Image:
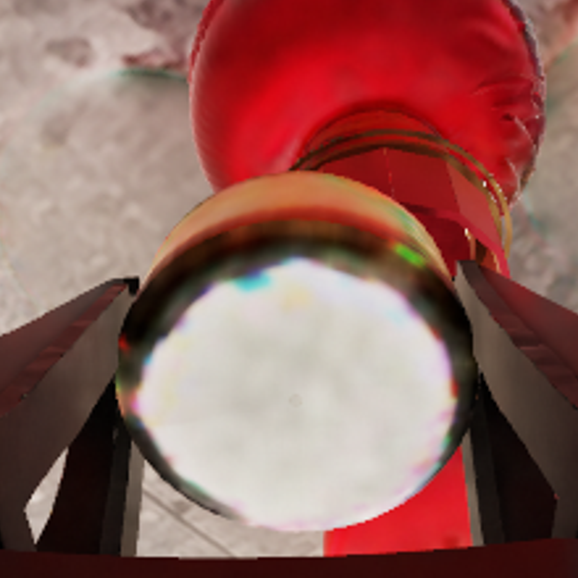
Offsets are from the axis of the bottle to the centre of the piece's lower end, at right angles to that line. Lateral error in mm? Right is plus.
-14.4 mm
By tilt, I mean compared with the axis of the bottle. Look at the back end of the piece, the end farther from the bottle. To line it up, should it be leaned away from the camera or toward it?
Away
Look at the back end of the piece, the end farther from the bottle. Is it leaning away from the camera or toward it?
Toward it
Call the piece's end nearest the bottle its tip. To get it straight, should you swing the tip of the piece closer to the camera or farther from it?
closer
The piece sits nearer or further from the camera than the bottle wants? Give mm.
Nearer, 7.8 mm.
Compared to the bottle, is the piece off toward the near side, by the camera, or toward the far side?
Toward the near side, 7.8 mm.
